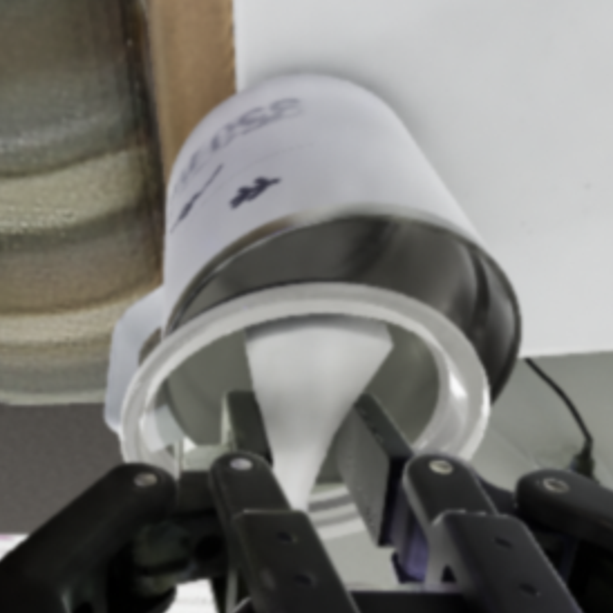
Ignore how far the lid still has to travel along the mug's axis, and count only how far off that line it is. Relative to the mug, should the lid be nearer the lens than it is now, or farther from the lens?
Nearer

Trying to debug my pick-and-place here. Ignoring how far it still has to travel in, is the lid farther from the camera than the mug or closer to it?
Farther

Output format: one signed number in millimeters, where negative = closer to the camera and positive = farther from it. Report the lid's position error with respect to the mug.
8.2

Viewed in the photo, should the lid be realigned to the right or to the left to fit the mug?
Right
